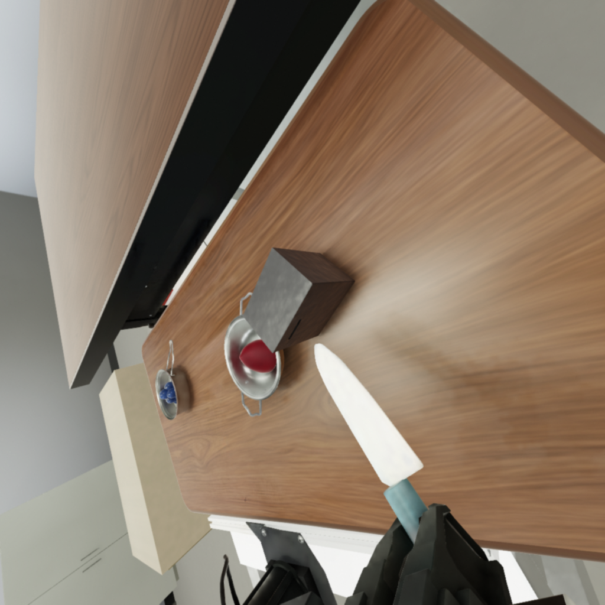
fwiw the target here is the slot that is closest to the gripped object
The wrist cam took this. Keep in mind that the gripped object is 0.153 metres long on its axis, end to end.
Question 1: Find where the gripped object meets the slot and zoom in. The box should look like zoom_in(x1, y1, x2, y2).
zoom_in(280, 270, 470, 460)
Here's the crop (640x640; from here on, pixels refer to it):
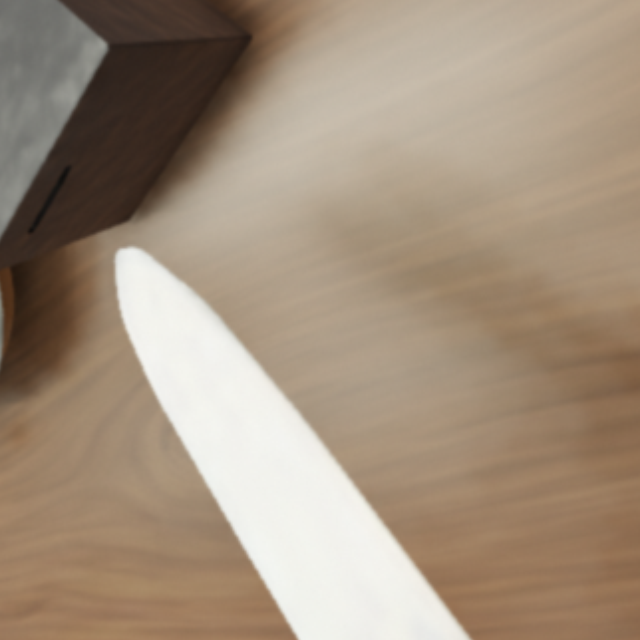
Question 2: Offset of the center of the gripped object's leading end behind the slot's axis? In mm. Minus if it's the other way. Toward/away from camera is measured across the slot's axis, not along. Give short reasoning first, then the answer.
Leading end at (119, 251), slot at (49, 200)
Gap along the axis ≈ 25.3 mm
Pushed straight in, it lands at (43, 170)
Its miss has a component of 26.2 px toward the viewer
Scale that way ≈ 1.7 px/mm
Offset = 26.2 / 1.7 = 15.4 mm
Final answer: -15.4
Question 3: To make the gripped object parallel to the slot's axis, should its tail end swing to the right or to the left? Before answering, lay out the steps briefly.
Leading end at (119, 251)
50 mm back along its center line: (263, 478)
If it were straight, that would be at (305, 450)
The difference has a component of 48.9 px to the left
At about 5.84 px/mm, that's 48.9 / 5.84 = 8.4 mm
Its tail end leans asin(8.4 / 50) = 10° that way, so its leading end points to the right
Final answer: right
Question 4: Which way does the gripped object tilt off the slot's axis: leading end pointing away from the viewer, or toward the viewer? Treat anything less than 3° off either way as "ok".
away
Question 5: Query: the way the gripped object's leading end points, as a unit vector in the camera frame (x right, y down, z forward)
[-0.44, -0.63, 0.63]
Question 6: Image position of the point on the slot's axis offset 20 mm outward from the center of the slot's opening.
(104, 260)
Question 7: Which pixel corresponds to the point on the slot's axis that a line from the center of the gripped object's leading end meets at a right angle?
(119, 276)
